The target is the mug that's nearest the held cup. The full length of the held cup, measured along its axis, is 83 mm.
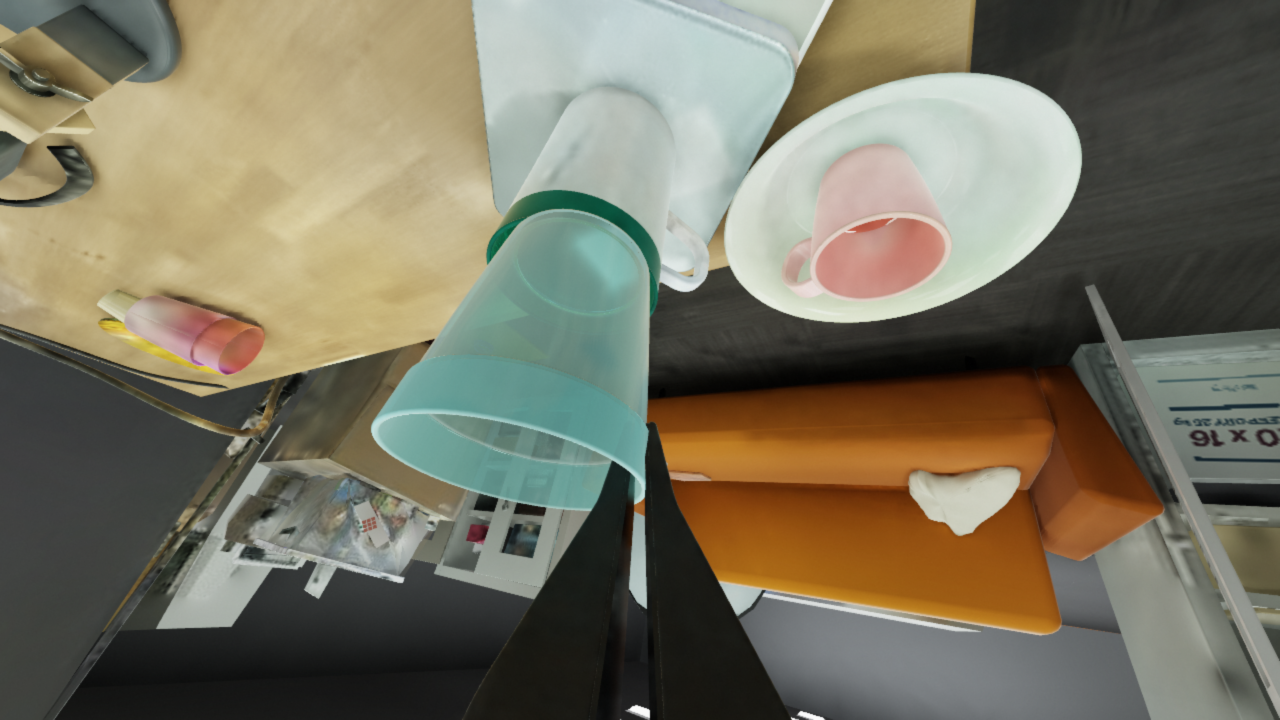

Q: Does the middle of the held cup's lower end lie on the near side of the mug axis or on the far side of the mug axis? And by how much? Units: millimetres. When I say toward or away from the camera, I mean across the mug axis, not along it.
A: near side, 18.0 mm
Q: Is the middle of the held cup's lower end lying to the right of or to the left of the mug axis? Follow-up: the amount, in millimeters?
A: right, 0.6 mm
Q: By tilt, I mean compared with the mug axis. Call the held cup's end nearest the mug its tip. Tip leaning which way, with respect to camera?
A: Away from the camera.
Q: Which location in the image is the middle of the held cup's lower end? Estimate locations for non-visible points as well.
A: (580, 267)
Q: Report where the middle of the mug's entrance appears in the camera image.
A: (572, 287)
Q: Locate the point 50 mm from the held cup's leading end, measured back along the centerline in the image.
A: (545, 374)
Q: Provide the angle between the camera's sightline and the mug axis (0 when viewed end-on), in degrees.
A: 53.4°
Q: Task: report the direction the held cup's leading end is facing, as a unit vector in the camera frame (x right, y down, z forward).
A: [0.14, -0.82, 0.55]
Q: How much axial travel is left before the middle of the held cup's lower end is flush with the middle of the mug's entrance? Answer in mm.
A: 3.2 mm
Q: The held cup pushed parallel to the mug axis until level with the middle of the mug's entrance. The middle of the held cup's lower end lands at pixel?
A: (582, 261)
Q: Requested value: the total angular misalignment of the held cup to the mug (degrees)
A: 4.1°
